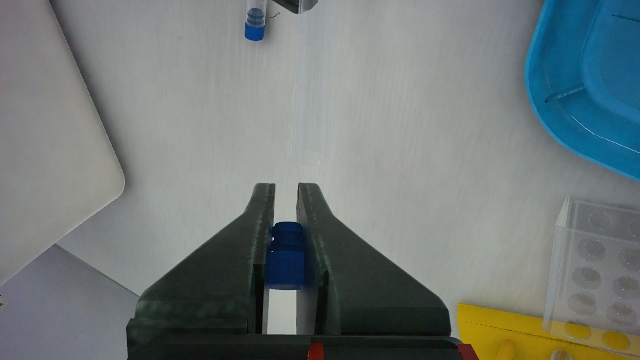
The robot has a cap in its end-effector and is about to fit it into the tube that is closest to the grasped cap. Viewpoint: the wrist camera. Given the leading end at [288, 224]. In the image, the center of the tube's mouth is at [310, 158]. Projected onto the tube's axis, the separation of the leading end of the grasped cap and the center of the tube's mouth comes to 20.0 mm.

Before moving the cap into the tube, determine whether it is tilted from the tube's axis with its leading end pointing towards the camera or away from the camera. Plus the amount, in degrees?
towards, 2°

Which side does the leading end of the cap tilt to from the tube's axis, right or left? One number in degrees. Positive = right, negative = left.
-2

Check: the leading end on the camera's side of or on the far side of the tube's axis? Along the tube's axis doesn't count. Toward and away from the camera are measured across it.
far side

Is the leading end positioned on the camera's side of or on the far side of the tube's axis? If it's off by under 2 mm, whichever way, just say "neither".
far side

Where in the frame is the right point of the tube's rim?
[328, 159]

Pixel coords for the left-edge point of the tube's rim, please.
[293, 157]

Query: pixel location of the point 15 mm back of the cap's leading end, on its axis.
[287, 276]

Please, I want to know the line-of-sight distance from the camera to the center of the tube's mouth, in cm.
16.3 cm

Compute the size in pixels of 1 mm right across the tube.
3.4

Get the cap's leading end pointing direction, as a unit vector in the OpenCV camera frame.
[0.00, -0.94, 0.34]

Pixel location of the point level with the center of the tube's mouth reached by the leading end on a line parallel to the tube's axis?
[291, 161]
